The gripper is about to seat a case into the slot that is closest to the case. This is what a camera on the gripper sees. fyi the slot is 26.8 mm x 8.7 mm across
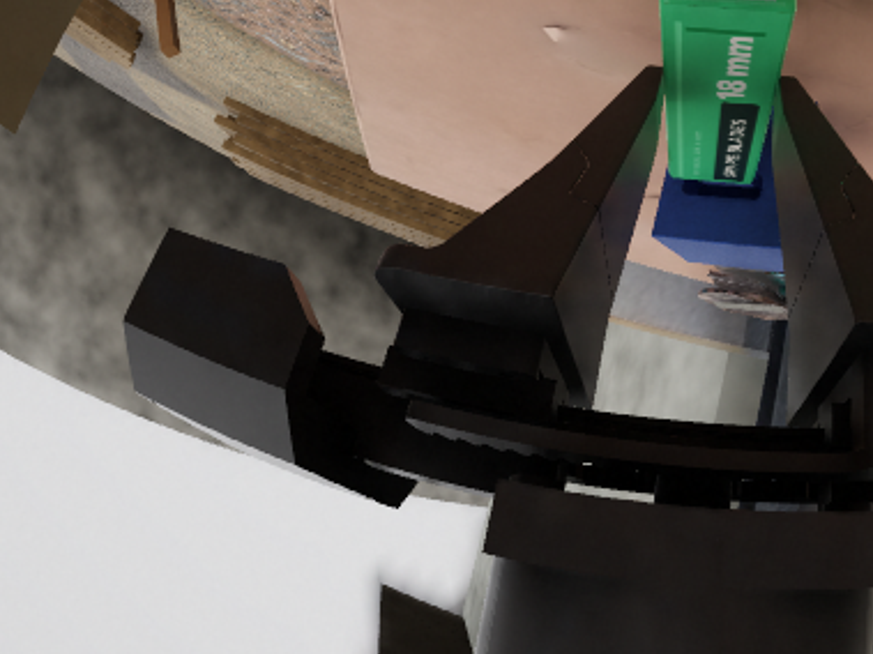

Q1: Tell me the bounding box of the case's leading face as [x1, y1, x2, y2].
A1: [670, 156, 753, 184]

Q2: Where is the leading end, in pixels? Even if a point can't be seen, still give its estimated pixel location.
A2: [711, 170]

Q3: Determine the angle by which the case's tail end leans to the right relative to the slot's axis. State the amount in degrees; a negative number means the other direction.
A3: 20.4

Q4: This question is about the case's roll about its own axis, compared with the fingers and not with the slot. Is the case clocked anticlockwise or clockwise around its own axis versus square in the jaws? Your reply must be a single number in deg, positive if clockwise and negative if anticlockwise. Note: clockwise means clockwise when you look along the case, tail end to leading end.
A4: 0.1

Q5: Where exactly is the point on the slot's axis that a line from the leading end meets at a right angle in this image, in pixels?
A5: [711, 172]

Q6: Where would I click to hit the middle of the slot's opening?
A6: [721, 184]

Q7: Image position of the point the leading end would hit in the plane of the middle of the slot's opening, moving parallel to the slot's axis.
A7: [722, 183]

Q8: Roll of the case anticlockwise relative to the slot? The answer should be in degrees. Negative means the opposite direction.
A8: 6.6
